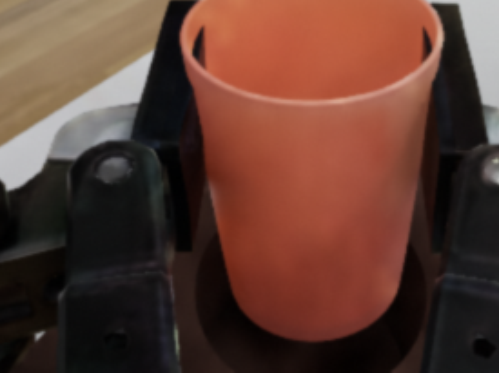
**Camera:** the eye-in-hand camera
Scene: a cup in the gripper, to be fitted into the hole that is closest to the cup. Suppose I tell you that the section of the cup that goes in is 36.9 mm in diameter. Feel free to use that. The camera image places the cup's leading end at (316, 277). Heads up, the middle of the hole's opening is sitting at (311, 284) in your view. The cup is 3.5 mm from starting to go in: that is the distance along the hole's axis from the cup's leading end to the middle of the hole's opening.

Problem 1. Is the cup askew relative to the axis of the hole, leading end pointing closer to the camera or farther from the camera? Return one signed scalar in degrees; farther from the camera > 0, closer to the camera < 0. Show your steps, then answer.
If it were straight, the cup would be seen about 33° from end-on
It's seen about 45° from end-on
Its top leans 45 - 33 = 12° farther from the camera, so its leading end points closer to the camera
Answer: -12
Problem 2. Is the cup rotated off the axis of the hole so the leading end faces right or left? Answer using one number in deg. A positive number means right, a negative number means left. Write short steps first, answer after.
Leading end at (316, 277)
50 mm back along its center line: (312, 37)
If it were straight, that would be at (341, 80)
The difference has a component of 35.5 px left
At about 6.61 px/mm, that's 35.5 / 6.61 = 5.4 mm
Its top leans asin(5.4 / 50) = 6° that way, so its leading end points right
Answer: +6
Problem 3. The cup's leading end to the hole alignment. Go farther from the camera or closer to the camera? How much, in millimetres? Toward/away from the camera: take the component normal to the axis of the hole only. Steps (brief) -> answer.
Leading end at (316, 277), hole at (311, 284)
Gap along the axis ≈ 3.5 mm
Pushed straight in, it lands at (314, 288)
Its miss has a component of 3.5 px closer to the camera
Scale that way ≈ 4.93 px/mm
Offset = 3.5 / 4.93 = 0.7 mm
Answer: 0.7 mm farther
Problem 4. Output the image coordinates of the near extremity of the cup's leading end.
(305, 346)
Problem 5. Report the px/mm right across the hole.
5.5
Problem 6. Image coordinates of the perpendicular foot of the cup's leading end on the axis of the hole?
(313, 273)
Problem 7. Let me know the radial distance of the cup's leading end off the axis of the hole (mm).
0.9
